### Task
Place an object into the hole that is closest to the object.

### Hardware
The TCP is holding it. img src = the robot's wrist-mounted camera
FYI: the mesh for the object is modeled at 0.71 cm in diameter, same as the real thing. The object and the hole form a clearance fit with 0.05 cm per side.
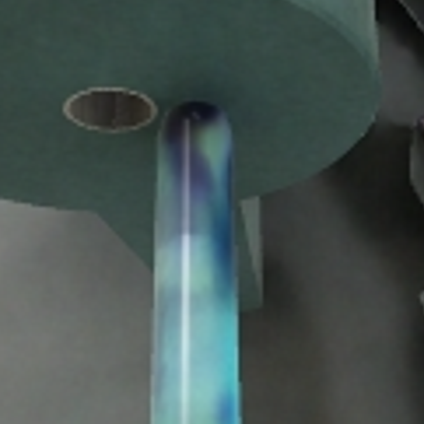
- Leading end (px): (194, 116)
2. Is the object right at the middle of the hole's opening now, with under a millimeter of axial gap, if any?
Yes
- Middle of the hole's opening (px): (110, 110)
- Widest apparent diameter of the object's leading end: 71 px
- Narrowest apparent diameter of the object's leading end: 38 px
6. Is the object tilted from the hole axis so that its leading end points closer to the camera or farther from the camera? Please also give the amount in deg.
Farther, 5°
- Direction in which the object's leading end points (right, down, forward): [-0.01, -0.78, 0.63]
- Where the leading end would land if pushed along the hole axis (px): (194, 110)
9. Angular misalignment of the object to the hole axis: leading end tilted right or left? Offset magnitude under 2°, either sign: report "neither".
neither
